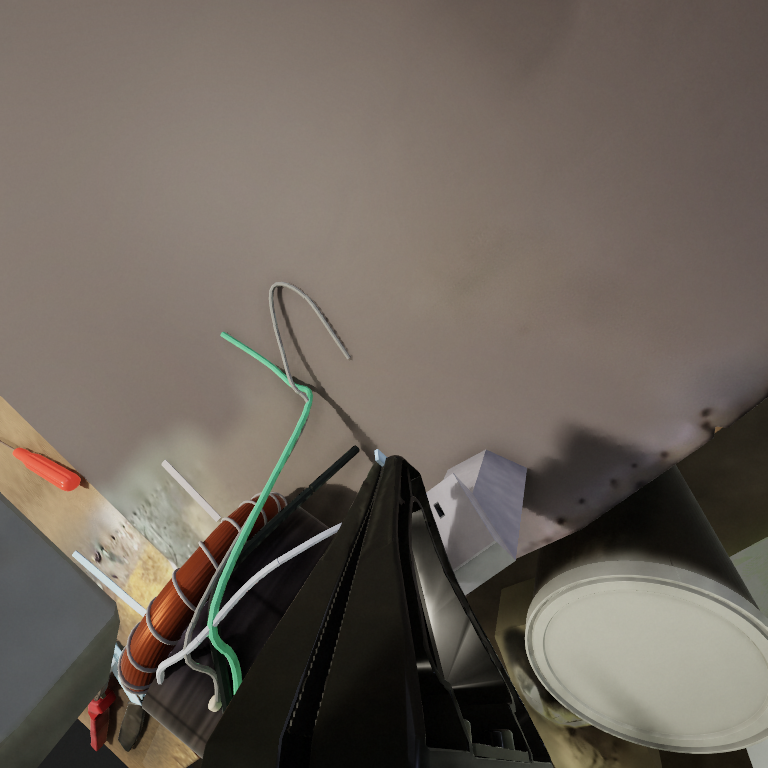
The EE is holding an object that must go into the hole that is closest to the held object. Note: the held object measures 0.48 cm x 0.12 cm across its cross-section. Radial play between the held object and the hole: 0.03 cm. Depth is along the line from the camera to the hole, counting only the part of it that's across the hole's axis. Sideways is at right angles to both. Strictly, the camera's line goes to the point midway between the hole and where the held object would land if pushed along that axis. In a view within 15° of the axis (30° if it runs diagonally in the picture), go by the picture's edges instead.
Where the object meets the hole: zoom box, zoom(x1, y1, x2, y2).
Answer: zoom(380, 470, 480, 570)
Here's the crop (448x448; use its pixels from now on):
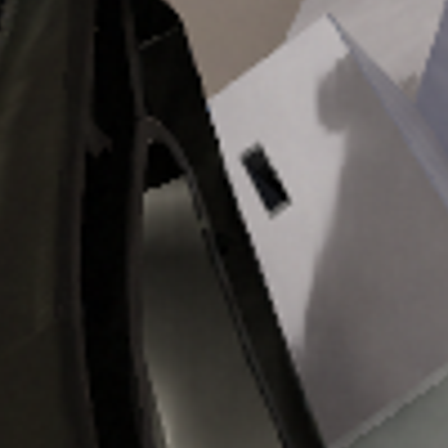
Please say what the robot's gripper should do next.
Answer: Roll the object 12° counterclockwise, as seen from its rear end. Then guide it straight in.
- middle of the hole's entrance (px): (264, 179)
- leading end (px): (209, 135)
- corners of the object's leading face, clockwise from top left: (197, 112), (210, 106), (223, 159), (209, 165)
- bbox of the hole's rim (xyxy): [242, 147, 288, 212]
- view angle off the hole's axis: 37°
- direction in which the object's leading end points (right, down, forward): [0.54, 0.60, 0.59]
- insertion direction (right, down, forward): [0.54, 0.60, 0.58]
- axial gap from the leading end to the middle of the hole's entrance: 9 mm
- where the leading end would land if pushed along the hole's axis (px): (264, 184)
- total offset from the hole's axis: 0 mm
